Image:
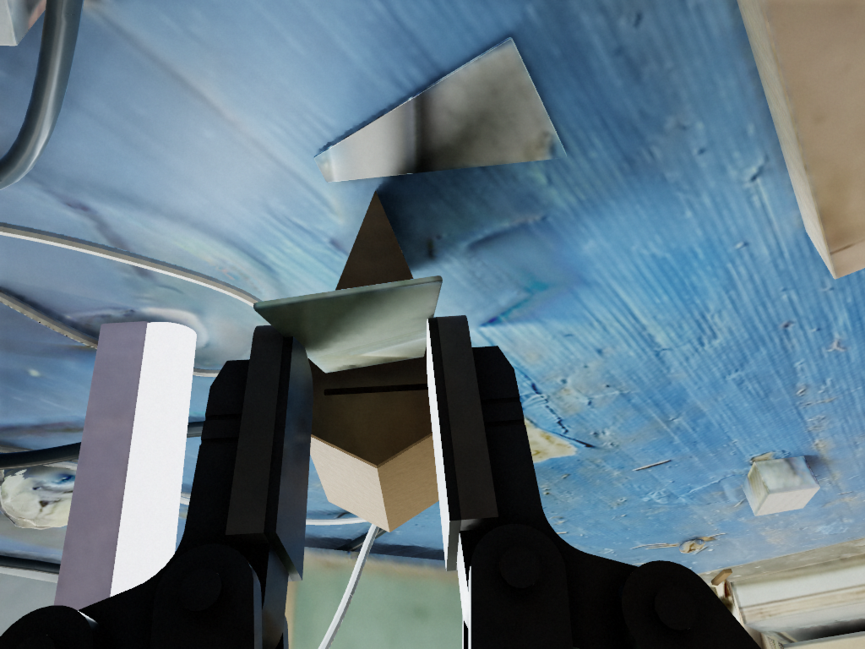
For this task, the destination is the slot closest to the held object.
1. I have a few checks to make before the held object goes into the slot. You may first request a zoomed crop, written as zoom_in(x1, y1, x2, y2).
zoom_in(160, 0, 640, 480)
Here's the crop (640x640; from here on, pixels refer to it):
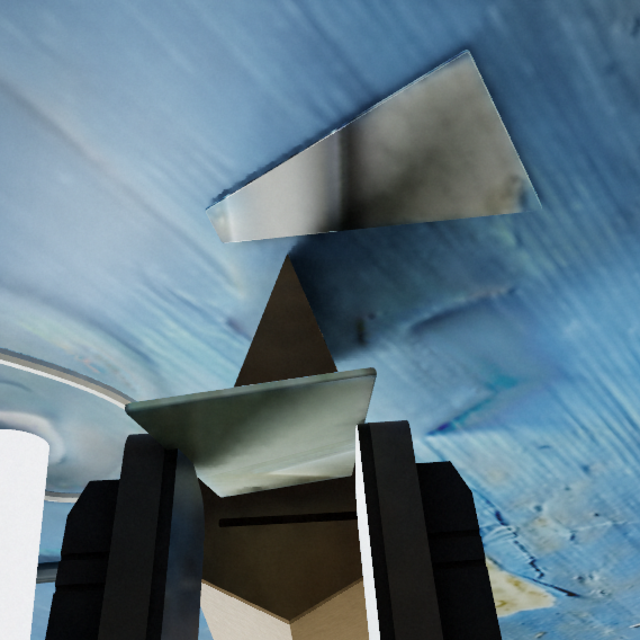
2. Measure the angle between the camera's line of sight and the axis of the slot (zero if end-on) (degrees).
31
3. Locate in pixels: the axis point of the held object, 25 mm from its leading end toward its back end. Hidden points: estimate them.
(278, 462)
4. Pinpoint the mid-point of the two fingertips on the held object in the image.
(276, 508)
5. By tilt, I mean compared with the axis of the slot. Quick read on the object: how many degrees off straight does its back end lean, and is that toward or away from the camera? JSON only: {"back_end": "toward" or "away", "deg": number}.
{"back_end": "toward", "deg": 26}
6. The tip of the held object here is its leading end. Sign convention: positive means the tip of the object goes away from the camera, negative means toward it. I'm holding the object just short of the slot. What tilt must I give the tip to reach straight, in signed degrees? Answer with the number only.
-26
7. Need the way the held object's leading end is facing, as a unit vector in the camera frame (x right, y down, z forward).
[-0.04, 0.20, 0.98]
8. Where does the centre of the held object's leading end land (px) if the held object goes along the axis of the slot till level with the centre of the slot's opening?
(288, 499)
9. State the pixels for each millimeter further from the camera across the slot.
4.7
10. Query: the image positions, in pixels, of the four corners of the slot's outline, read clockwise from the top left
(218, 518), (357, 511), (358, 519), (218, 527)
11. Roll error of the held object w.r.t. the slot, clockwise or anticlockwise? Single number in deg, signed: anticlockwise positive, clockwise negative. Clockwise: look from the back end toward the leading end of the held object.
7
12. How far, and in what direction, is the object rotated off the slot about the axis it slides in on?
7 degrees counterclockwise
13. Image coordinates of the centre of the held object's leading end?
(286, 484)
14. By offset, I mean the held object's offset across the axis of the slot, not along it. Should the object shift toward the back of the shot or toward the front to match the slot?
Toward the front
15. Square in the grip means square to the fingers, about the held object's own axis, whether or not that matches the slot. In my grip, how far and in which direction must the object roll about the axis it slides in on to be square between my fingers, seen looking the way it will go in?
6° clockwise
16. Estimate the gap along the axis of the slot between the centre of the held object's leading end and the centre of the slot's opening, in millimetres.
5.2
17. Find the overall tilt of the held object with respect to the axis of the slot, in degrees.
26
